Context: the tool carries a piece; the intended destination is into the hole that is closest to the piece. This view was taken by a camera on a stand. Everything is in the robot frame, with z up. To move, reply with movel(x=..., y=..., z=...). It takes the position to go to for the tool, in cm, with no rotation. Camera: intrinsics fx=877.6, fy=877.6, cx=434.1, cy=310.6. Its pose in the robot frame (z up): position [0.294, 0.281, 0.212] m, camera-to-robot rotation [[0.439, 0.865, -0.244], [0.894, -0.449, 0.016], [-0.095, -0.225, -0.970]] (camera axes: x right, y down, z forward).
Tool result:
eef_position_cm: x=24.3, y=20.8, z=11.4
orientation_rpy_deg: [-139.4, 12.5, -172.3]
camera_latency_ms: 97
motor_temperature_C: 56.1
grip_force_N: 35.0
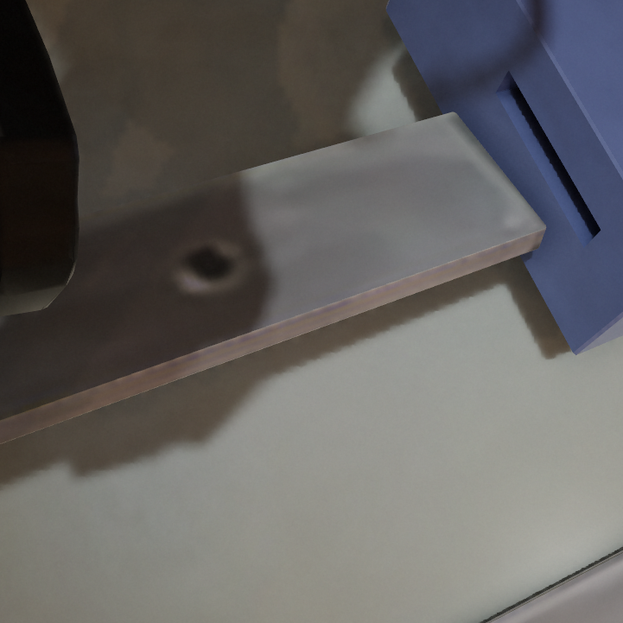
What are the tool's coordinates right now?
x=24.3, y=20.8, z=11.4

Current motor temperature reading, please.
56.1 C

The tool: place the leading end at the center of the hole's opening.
movel(x=24.6, y=21.6, z=11.9)
